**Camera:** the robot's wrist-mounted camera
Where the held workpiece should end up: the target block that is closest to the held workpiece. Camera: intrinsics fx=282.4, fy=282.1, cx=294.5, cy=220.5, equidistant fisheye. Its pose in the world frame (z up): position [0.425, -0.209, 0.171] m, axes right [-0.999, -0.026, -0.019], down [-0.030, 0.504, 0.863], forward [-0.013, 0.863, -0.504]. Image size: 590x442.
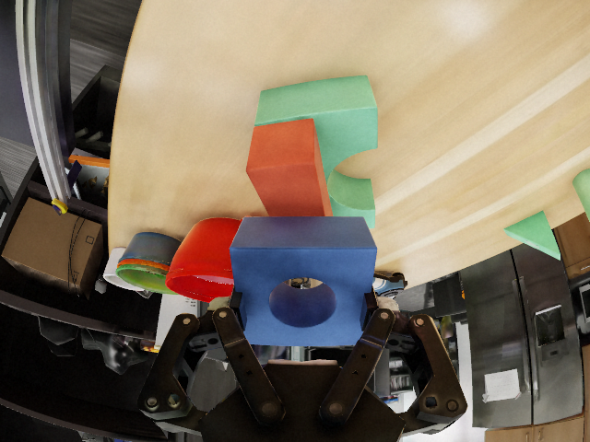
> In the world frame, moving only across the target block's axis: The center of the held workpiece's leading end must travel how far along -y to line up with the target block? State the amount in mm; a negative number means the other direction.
-5.3
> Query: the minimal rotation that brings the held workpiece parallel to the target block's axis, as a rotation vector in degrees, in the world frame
[-34, -2, 0]
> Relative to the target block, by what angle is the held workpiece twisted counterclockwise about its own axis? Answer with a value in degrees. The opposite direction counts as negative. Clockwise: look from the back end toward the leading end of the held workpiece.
-11
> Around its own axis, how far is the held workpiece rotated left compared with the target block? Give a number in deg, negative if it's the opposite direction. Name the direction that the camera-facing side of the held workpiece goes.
-11
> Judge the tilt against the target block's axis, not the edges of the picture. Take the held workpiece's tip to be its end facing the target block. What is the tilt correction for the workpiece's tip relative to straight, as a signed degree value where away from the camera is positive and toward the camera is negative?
-34°
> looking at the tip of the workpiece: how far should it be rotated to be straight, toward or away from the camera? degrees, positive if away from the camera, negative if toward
-34°
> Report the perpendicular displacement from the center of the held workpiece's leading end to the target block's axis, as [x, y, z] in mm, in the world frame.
[-0.8, 5.3, 0.0]
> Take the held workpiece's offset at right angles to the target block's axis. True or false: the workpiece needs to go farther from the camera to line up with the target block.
True
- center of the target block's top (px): (304, 234)
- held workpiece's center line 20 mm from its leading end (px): (303, 285)
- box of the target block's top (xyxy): [243, 163, 338, 270]
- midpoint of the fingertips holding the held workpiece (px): (303, 268)
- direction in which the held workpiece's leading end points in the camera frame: [0.03, -0.43, 0.90]
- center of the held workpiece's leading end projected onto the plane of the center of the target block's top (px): (304, 230)
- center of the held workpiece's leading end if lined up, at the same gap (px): (304, 269)
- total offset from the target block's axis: 5.4 mm
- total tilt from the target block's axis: 34°
